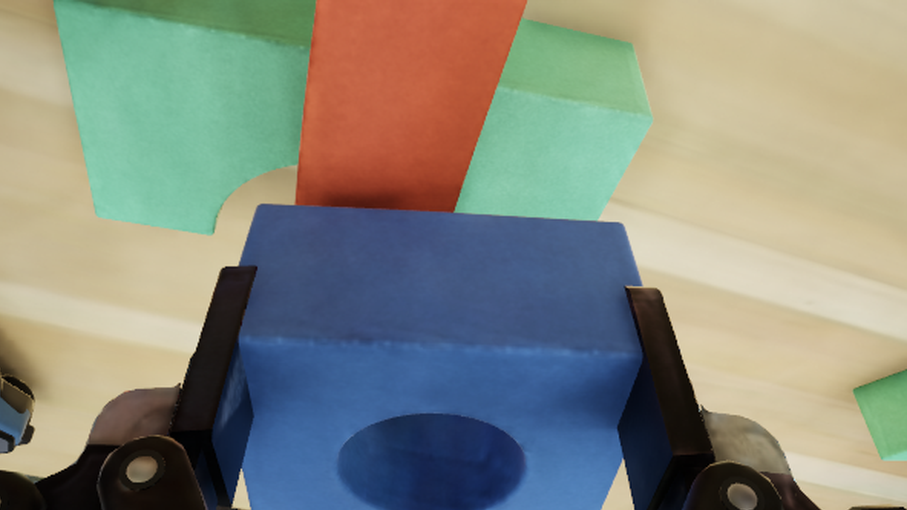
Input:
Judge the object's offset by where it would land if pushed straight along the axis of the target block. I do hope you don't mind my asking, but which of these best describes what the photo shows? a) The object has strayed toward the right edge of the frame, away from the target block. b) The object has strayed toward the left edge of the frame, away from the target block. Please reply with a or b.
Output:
a

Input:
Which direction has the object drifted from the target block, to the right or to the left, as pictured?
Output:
It has drifted to the right.

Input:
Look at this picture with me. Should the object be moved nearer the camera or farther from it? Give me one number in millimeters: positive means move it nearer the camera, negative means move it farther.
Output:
+11.3 mm

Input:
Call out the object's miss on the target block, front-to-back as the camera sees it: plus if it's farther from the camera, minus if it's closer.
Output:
+11.3 mm

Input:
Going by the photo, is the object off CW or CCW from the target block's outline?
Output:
It's off 8° CCW.

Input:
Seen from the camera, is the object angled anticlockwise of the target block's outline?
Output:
Yes

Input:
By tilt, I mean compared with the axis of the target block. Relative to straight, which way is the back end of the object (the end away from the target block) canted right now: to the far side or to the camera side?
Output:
Camera side

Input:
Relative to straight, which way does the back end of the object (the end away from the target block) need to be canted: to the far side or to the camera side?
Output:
Far side

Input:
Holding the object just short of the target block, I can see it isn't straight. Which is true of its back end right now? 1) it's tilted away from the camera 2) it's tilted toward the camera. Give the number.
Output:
2
